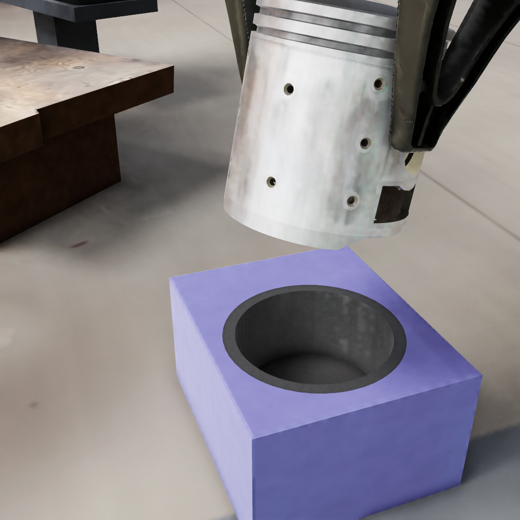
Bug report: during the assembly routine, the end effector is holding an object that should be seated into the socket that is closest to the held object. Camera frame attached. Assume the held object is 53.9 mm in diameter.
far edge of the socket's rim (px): (315, 290)
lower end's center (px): (312, 218)
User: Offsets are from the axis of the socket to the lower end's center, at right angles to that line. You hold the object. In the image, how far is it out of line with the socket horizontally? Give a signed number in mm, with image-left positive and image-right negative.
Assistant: +2.1 mm
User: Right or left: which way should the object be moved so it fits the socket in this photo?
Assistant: right
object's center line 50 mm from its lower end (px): (348, 45)
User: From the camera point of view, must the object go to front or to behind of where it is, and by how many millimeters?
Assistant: To behind, 9.8 mm
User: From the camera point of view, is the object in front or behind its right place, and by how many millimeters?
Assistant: In front, 9.8 mm
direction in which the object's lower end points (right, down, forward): [-0.17, 0.92, 0.34]
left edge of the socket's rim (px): (235, 328)
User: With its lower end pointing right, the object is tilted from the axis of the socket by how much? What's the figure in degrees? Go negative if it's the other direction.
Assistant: -9
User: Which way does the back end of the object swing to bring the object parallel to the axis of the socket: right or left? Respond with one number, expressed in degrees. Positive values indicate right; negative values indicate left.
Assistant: -9
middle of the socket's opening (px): (313, 332)
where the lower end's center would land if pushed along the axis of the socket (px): (306, 349)
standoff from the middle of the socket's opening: 48.7 mm
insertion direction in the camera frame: [0.00, 0.87, 0.49]
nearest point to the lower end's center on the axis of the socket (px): (319, 205)
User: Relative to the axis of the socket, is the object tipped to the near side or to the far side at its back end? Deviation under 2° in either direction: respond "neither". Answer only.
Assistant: far side
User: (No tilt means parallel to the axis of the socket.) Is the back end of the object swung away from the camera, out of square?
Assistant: Yes
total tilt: 14°
